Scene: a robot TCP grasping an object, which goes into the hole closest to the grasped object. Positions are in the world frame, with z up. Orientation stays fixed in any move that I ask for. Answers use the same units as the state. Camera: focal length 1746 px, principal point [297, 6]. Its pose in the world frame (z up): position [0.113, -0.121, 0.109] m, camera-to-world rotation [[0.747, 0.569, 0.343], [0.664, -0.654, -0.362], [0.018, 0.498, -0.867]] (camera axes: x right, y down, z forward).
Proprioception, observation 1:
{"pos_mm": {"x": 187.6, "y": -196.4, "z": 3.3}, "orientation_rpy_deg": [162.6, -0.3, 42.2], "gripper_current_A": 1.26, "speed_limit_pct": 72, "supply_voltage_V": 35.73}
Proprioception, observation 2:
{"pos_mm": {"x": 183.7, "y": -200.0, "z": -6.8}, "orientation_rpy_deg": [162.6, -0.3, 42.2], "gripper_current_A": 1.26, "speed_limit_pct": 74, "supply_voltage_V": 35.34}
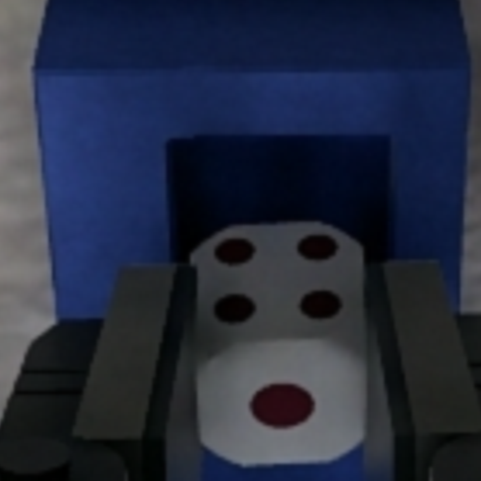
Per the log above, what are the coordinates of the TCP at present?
{"x": 183.7, "y": -200.0, "z": -6.8}
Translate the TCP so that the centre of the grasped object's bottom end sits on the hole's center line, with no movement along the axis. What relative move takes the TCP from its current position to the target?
{"x": -3.5, "y": 4.4, "z": 0.0}
